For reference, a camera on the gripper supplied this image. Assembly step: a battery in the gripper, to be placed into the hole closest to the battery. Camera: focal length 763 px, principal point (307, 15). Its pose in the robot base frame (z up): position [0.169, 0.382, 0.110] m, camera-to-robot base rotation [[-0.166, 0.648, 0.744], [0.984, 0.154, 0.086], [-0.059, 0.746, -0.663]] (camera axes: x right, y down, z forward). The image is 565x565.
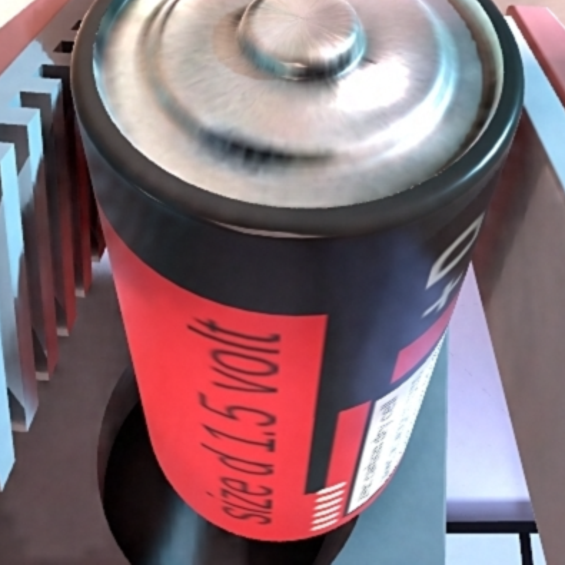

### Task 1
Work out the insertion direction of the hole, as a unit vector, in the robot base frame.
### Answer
[1.00, 0.00, 0.00]
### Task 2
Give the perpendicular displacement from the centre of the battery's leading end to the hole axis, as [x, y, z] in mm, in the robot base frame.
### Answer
[0.0, -4.1, 5.1]
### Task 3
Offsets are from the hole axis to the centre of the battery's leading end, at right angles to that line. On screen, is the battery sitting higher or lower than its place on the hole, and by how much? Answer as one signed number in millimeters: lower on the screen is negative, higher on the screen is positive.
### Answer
+4.9 mm
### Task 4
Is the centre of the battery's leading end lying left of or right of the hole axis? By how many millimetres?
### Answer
4.4 mm right
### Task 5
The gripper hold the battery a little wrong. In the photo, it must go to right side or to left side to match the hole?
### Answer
Left side
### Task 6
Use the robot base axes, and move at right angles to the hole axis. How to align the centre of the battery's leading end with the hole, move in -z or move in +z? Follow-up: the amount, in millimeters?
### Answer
5.1 mm +z
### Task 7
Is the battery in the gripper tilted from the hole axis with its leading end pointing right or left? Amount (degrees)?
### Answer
7° right
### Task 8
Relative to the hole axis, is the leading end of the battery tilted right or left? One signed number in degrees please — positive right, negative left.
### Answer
7
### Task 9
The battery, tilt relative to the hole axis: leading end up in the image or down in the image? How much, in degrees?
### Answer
8° down
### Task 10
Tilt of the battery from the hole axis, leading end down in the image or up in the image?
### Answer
Down
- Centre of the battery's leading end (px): (280, 388)
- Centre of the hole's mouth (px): (237, 441)
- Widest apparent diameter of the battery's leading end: 275 px
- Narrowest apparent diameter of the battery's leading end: 263 px
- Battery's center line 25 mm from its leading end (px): (286, 279)
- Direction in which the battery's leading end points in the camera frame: [-0.05, 0.75, 0.66]
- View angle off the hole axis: 13°
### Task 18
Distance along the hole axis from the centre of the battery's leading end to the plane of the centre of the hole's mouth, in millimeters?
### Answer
Hard to tell from nearly end-on: roughly 0 to 8 mm. A side view would settle it.
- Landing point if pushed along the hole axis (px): (275, 398)
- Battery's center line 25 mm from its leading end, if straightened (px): (317, 314)
